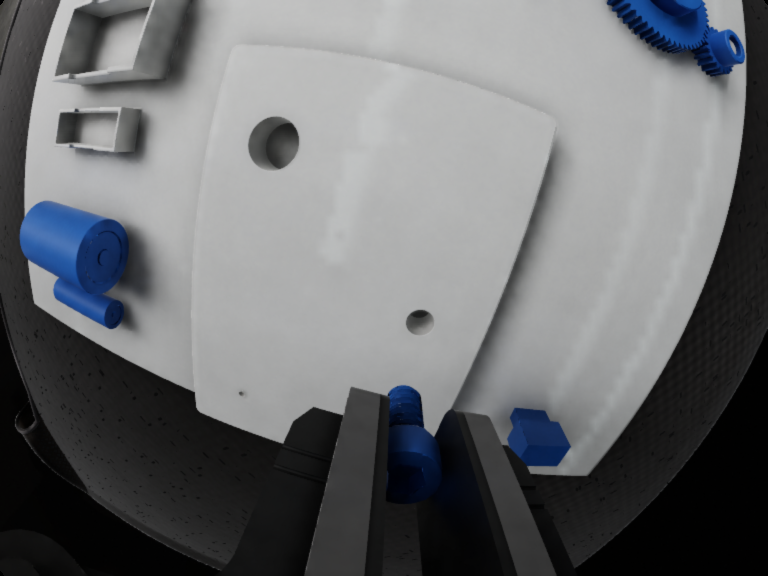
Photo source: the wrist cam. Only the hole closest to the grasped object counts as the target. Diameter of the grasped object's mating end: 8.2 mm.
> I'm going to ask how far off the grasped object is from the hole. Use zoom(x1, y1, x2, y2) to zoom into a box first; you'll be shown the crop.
zoom(260, 240, 570, 550)
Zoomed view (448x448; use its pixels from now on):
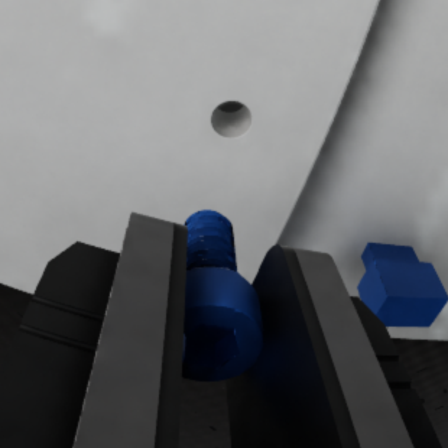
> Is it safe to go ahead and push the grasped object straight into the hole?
Not yet. Swing the grasped object's rear end 10 degrees away from the viewer, pivoting on its leading end. Shift the grasped object 5.0 mm to the right and 4.0 mm toward the viewer. Then push it straight in.
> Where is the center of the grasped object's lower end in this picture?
[208, 230]
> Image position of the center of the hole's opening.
[231, 120]
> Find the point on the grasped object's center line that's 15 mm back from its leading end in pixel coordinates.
[208, 282]
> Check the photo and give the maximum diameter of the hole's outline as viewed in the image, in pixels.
40
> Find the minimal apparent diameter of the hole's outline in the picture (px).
36
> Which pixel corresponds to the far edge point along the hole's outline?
[232, 138]
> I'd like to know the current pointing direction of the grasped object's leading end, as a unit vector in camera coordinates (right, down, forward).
[0.05, -0.17, 0.98]
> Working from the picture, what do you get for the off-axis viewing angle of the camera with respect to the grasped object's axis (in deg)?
29
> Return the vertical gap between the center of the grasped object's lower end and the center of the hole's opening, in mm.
33.7
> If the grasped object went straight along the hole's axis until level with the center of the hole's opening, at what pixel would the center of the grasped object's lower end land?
[209, 136]
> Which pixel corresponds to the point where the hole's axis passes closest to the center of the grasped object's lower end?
[238, 210]
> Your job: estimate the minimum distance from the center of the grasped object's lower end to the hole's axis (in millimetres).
6.4
